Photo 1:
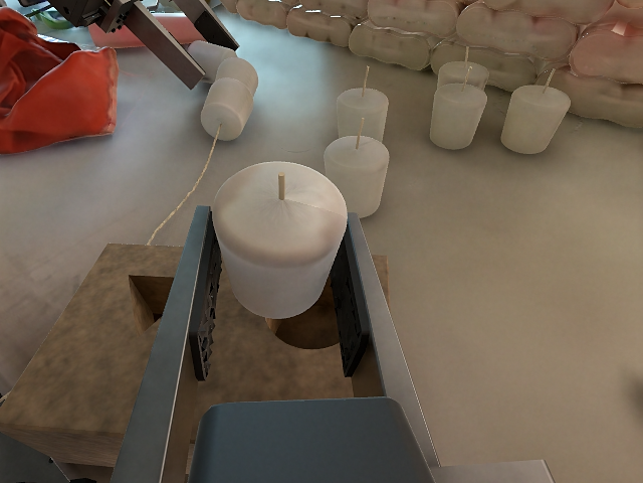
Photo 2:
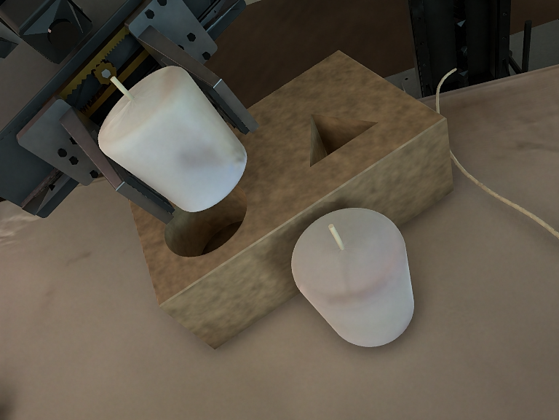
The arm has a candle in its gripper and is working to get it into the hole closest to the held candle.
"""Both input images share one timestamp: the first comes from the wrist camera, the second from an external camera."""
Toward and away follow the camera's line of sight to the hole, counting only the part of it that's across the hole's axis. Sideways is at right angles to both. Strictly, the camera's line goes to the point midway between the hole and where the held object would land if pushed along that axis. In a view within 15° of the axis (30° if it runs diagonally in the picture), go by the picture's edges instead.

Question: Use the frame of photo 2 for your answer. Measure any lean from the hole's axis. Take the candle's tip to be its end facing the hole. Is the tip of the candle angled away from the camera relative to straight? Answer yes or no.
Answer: no
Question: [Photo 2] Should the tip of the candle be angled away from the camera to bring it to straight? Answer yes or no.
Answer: yes
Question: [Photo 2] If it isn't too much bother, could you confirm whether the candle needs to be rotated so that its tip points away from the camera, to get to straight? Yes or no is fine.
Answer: Yes
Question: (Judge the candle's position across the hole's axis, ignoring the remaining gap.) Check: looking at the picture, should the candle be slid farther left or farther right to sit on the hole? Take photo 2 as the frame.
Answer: Farther left
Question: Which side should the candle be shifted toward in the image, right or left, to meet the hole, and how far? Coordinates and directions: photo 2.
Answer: Left, 12.1 mm
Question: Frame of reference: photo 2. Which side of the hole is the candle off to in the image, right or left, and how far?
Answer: Right, 12.1 mm
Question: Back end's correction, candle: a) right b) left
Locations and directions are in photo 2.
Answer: a
